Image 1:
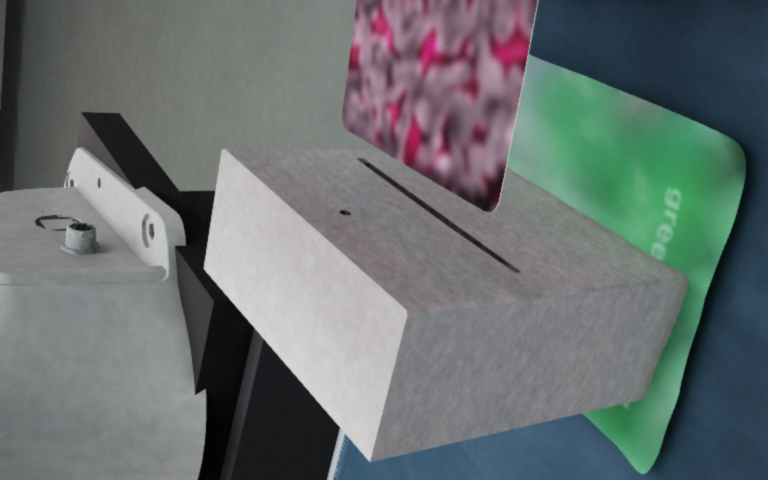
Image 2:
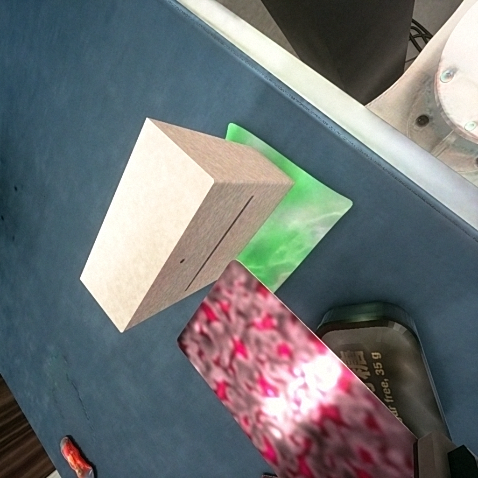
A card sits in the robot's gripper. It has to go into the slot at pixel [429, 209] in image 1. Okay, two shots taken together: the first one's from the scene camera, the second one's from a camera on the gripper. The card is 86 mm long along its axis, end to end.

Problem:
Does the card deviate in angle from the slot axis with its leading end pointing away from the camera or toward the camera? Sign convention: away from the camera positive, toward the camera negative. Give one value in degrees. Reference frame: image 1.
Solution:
+0.9
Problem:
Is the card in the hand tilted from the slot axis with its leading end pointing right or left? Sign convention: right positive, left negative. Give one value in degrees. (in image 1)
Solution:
+5.2
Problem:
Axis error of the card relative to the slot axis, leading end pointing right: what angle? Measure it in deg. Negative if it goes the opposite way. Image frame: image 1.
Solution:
+5.2
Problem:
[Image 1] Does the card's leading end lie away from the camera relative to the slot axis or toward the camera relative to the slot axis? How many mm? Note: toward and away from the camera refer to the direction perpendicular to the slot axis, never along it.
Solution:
21.4 mm toward
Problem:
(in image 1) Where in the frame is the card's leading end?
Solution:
(409, 166)
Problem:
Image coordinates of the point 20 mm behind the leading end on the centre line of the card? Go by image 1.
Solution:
(422, 72)
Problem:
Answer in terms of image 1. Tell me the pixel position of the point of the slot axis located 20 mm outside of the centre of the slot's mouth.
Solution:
(449, 129)
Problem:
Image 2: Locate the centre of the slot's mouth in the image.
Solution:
(215, 248)
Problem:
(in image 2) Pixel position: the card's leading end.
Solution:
(201, 303)
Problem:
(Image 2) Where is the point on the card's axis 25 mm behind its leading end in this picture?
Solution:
(241, 350)
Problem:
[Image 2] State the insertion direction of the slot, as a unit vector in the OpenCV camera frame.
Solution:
[-0.69, -0.68, 0.25]
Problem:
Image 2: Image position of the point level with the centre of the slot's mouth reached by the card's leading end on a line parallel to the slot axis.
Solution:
(177, 277)
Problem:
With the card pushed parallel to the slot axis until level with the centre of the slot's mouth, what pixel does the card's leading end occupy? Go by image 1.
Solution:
(393, 235)
